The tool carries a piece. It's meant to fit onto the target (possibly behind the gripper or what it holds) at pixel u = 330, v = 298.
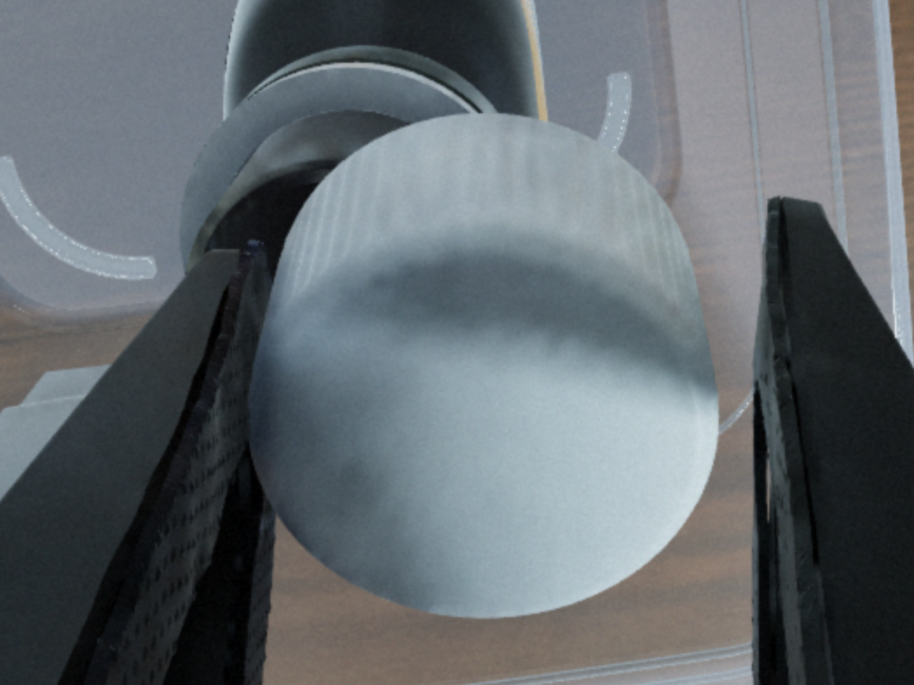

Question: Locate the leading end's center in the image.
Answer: (485, 301)
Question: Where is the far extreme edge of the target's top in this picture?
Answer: (298, 434)
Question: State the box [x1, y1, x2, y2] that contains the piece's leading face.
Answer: [277, 112, 693, 469]
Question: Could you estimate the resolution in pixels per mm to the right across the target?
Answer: 13.3
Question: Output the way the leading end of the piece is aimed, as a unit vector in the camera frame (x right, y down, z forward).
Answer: [0.00, -0.38, 0.93]
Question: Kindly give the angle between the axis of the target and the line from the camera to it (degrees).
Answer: 21 degrees
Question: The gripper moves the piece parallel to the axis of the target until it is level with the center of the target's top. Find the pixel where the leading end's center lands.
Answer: (487, 282)
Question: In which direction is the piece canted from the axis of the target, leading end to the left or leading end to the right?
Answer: Left
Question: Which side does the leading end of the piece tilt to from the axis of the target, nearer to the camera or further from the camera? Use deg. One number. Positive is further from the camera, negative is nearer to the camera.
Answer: -12
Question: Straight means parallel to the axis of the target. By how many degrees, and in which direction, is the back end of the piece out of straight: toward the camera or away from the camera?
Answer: 12°, away from the camera
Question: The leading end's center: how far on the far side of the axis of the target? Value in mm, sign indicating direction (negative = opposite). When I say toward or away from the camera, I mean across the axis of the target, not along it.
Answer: -4
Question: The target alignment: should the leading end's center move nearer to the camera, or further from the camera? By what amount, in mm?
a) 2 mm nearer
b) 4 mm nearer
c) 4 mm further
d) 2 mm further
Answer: c
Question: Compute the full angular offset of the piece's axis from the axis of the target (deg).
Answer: 12 degrees
